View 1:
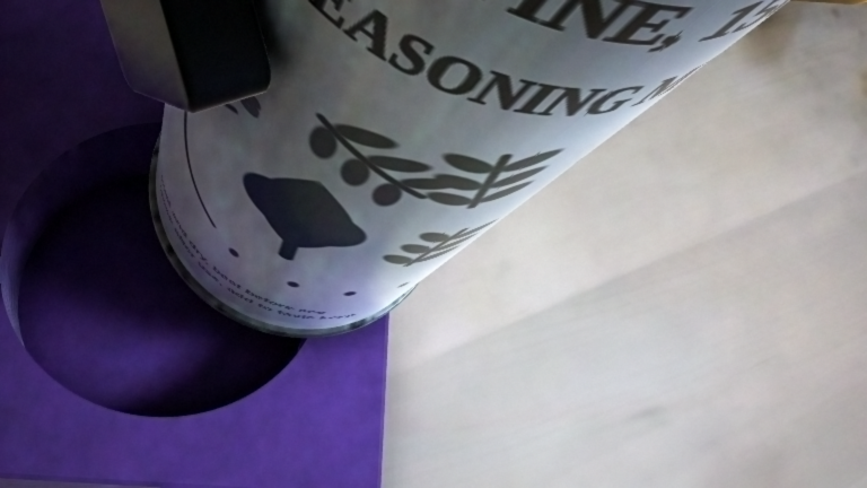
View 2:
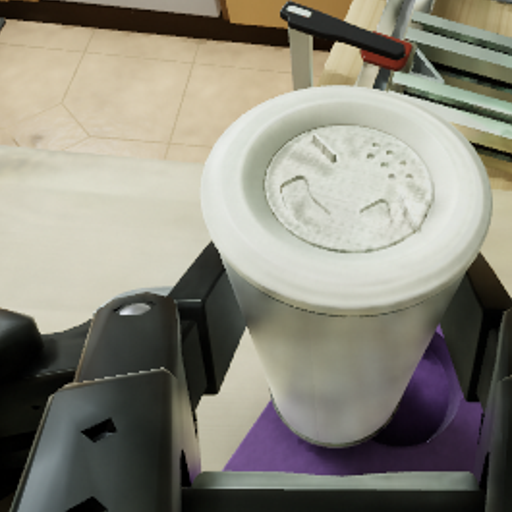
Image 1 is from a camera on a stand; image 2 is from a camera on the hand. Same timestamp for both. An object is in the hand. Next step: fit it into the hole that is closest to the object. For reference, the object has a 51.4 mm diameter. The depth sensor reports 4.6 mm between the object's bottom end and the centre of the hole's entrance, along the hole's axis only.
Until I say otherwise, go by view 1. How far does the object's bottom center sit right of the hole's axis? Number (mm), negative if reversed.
18.5
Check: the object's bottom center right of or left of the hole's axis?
right
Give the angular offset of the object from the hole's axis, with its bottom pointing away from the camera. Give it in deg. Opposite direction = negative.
4
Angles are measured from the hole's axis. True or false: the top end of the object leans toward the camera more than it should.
True
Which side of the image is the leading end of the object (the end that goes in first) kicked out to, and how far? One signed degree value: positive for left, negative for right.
3°
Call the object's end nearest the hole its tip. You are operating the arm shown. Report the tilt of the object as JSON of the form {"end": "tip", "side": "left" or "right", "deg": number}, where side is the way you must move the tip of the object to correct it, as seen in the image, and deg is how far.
{"end": "tip", "side": "right", "deg": 3}
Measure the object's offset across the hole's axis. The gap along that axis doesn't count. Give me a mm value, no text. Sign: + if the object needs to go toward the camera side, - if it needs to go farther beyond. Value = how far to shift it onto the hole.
15.9
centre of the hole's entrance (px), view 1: [172, 260]
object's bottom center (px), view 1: [302, 193]
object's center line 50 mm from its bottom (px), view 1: [383, 58]
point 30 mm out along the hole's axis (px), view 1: [177, 187]
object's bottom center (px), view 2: [337, 377]
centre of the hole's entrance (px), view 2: [398, 377]
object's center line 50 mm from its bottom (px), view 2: [341, 322]
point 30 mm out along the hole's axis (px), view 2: [411, 356]
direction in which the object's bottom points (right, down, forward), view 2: [-0.09, 0.50, 0.86]
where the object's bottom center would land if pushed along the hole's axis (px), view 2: [337, 380]
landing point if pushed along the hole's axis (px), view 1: [298, 204]
